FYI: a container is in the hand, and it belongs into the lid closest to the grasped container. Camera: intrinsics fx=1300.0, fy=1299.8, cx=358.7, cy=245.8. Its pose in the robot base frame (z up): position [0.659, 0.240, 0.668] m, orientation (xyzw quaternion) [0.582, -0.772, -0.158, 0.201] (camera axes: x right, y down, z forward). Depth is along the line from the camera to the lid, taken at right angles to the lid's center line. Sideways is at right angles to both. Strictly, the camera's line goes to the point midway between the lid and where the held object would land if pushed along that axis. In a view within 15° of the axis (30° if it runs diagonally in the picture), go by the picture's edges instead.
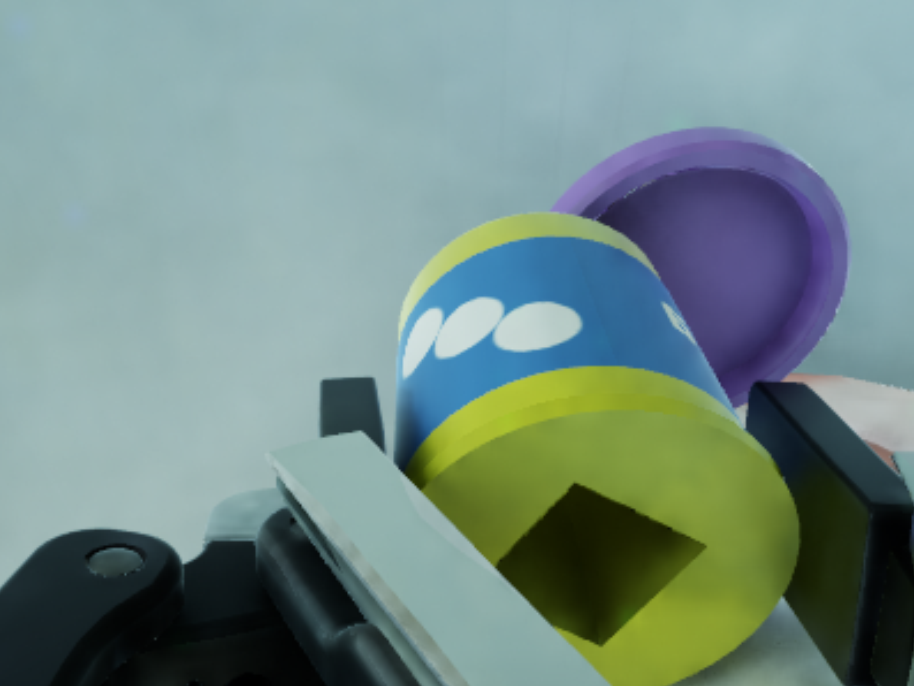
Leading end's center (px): (529, 319)
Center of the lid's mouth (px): (691, 296)
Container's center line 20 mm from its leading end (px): (551, 408)
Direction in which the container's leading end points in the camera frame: [-0.03, -0.54, 0.84]
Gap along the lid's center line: 7.7 mm
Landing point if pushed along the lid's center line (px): (517, 292)
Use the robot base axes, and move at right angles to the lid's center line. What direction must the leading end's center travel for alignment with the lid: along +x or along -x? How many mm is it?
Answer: 9.3 mm -x
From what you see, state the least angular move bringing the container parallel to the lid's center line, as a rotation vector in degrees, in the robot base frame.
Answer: [6, 2, 0]
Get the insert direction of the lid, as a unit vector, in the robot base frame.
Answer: [0.00, 0.00, -1.00]
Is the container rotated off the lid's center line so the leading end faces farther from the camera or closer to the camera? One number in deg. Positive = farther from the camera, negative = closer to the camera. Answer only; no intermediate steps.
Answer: 0
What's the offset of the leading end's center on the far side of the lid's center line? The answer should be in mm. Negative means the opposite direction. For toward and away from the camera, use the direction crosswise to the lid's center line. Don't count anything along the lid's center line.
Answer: -16.0
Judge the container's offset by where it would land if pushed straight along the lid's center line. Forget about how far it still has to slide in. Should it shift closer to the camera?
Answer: No
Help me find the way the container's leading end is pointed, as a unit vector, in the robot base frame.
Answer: [0.04, -0.11, -0.99]
